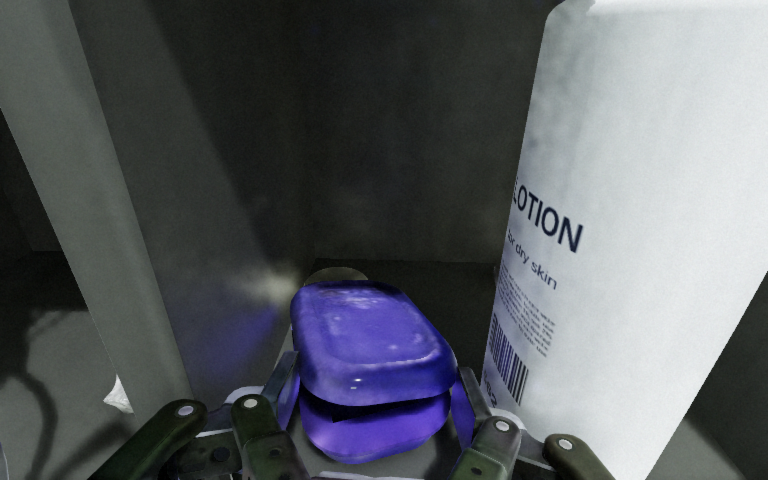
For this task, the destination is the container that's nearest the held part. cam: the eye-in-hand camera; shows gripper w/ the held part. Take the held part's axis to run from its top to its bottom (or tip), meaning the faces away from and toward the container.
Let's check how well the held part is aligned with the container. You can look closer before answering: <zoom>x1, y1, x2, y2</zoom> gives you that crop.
<zoom>200, 100, 580, 480</zoom>
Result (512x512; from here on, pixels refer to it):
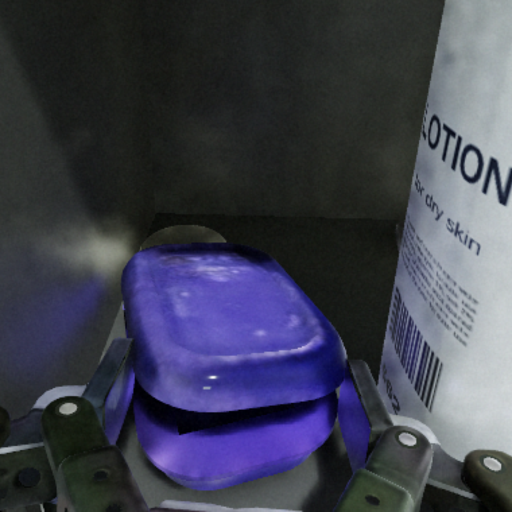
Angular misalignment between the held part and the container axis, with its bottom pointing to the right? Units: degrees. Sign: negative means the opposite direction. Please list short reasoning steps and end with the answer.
Bottom at x=220, y=314
10 mm back along its center line: x=222, y=291
If it were straight, that would be at x=220, y=294
The difference has a component of 2.3 px to the right
At about 2.6 px/mm, that's 2.3 / 2.6 = 0.9 mm
Its top leans asin(0.9 / 10) = 5° that way, so its bottom points to the left
Answer: -5
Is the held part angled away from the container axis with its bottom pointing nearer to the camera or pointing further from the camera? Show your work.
Bottom at x=220, y=314
10 mm back along its center line: x=222, y=291
If it were straight, that would be at x=220, y=294
The difference has a component of 3.8 px further from the camera
At about 1.68 px/mm, that's 3.8 / 1.68 = 2.3 mm
Its top leans asin(2.3 / 10) = 13° that way, so its bottom points nearer to the camera
Answer: Nearer
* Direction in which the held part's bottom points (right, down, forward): [-0.09, 0.96, 0.25]
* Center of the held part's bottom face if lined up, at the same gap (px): x=218, y=313
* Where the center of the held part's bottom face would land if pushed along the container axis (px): x=220, y=343
